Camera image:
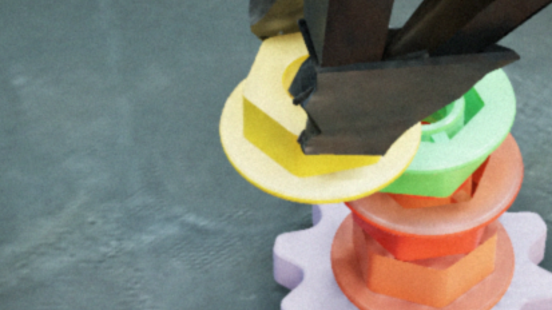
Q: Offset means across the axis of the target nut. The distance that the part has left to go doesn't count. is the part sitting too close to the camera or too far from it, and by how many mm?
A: too close to the camera, 12.9 mm
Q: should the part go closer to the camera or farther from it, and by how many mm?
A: farther from the camera, 12.9 mm
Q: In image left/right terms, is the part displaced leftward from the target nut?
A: Yes
